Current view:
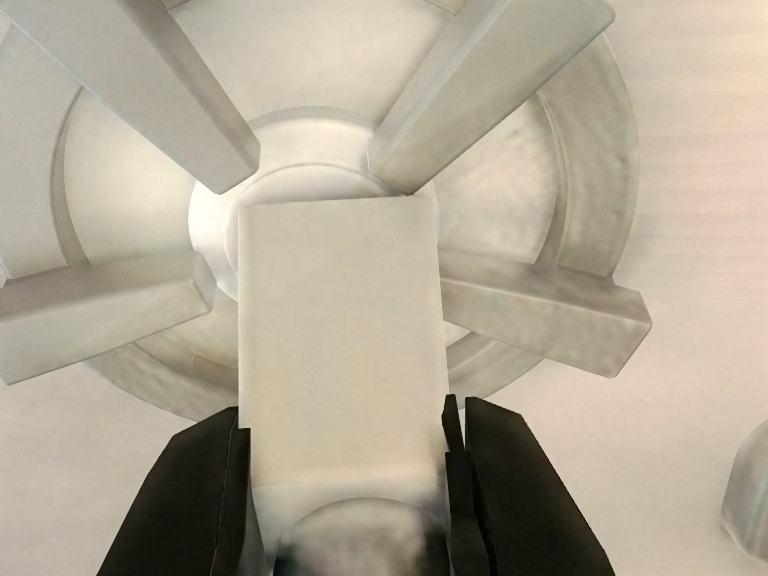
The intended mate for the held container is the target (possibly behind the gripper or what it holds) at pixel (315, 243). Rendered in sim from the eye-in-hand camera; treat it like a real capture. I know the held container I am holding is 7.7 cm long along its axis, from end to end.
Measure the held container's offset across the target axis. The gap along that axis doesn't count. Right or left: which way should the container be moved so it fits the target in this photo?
left

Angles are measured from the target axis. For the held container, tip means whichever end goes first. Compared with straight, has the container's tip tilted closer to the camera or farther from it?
Closer to the camera.
